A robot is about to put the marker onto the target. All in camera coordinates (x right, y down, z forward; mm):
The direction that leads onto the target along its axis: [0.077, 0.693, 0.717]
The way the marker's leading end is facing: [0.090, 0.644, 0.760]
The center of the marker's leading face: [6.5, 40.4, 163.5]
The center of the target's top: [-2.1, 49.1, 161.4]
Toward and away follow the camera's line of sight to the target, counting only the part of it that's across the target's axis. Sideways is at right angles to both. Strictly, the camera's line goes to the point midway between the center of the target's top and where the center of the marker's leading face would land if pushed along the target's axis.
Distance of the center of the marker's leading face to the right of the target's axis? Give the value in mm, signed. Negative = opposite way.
10
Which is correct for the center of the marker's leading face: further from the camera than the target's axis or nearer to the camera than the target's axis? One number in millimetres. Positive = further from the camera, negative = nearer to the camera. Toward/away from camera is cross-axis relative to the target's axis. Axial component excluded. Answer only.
7
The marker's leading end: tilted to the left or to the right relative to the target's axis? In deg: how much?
1° right
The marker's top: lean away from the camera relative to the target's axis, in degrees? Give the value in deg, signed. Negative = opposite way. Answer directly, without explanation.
-4
